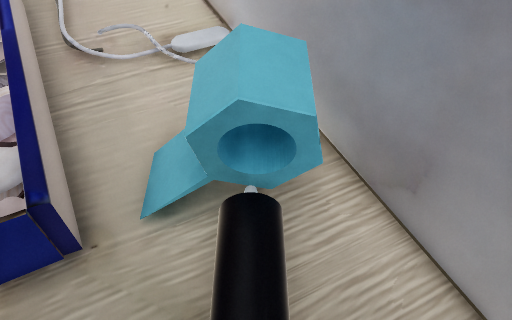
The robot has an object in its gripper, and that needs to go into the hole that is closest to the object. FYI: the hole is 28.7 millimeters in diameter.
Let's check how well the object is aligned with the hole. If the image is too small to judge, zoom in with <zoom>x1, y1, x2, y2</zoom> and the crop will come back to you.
<zoom>90, 30, 380, 320</zoom>
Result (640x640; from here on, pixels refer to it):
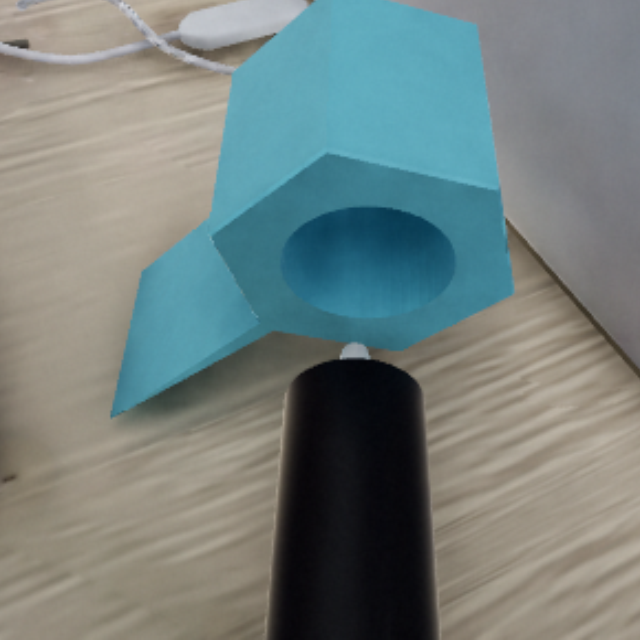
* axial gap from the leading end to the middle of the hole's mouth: 3.2 mm
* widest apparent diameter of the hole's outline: 176 px
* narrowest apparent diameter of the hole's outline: 111 px
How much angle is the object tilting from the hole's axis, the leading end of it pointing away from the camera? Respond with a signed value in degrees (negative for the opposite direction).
8.1
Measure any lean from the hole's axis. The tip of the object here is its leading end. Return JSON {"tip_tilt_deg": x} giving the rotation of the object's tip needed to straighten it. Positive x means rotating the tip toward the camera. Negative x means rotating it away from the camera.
{"tip_tilt_deg": 8.1}
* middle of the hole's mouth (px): (368, 267)
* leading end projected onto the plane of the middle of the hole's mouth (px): (355, 336)
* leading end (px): (355, 350)
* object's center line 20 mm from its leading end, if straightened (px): (354, 452)
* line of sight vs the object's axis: 48.5 degrees
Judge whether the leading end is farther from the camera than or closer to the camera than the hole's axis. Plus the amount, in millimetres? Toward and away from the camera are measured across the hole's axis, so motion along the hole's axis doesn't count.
20.0 mm farther
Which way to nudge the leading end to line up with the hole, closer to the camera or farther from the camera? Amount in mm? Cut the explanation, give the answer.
20.0 mm closer
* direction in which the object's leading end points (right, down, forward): [0.00, -0.70, 0.72]
